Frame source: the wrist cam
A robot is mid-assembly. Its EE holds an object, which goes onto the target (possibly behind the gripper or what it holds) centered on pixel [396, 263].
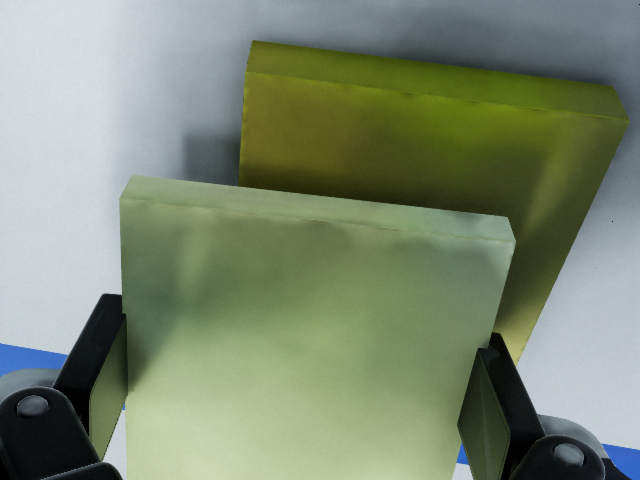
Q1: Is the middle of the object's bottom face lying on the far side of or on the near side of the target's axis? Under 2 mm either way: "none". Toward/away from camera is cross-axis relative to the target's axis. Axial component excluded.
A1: Far side
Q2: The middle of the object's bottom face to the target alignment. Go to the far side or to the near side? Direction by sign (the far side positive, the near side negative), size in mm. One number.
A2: -10
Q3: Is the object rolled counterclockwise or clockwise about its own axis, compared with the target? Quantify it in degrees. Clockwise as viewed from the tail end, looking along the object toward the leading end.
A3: 0°
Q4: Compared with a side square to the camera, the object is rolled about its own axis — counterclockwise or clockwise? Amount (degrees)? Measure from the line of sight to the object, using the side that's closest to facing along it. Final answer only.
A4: 4° clockwise
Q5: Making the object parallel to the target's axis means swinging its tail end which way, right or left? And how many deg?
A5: 1° left
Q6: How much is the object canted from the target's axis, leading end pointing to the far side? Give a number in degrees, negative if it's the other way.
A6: 12
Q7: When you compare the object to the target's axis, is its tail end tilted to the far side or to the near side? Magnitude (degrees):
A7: 12° to the near side
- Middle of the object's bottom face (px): (303, 345)
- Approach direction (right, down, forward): [0.03, -0.66, 0.75]
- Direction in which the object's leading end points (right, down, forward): [0.01, -0.50, 0.87]
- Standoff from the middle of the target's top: 17 mm
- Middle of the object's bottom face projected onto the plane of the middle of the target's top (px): (307, 291)
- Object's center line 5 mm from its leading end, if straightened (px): (302, 362)
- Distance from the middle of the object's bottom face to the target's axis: 23 mm
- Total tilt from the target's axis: 12°
